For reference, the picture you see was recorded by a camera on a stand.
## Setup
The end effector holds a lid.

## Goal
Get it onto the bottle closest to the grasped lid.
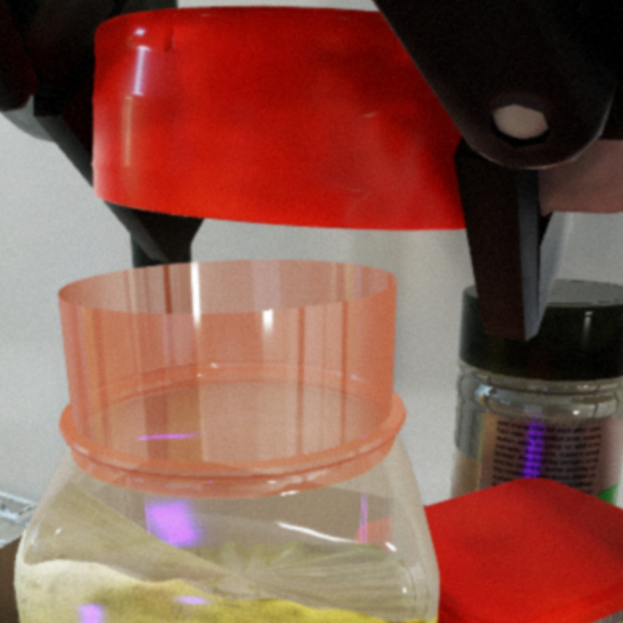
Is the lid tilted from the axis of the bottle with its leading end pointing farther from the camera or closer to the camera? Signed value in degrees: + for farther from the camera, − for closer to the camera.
+2

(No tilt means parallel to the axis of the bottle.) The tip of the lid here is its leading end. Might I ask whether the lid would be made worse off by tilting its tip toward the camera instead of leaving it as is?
No

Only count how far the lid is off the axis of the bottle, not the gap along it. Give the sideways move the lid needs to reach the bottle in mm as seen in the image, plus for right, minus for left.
-10.1 mm

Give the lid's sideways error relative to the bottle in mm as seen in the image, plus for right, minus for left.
+10.1 mm

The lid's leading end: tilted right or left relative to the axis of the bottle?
Left

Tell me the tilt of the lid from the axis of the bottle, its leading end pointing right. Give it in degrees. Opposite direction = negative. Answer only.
-6

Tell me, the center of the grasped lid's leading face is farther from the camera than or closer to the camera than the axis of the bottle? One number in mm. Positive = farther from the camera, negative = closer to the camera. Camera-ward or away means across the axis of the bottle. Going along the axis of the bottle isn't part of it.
-1.1

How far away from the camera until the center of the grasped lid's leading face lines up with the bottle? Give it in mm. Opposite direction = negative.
+1.1
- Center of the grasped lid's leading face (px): (295, 203)
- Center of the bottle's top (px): (230, 400)
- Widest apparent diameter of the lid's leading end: 413 px
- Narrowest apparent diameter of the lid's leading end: 38 px
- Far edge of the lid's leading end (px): (288, 188)
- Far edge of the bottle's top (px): (235, 357)
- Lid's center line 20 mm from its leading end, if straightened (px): (294, 42)
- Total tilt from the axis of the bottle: 6 deg
